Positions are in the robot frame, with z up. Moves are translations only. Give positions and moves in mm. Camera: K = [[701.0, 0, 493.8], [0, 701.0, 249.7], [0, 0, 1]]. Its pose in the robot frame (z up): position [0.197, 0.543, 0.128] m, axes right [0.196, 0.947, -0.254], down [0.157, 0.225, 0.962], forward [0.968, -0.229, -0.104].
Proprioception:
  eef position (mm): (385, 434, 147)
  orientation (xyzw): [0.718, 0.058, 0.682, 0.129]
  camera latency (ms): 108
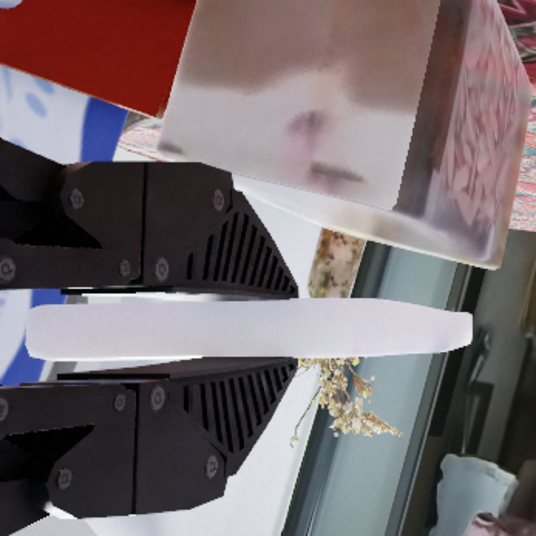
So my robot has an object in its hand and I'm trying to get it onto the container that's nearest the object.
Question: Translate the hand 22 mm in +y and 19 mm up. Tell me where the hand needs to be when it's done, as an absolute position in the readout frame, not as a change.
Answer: (385, 456, 166)
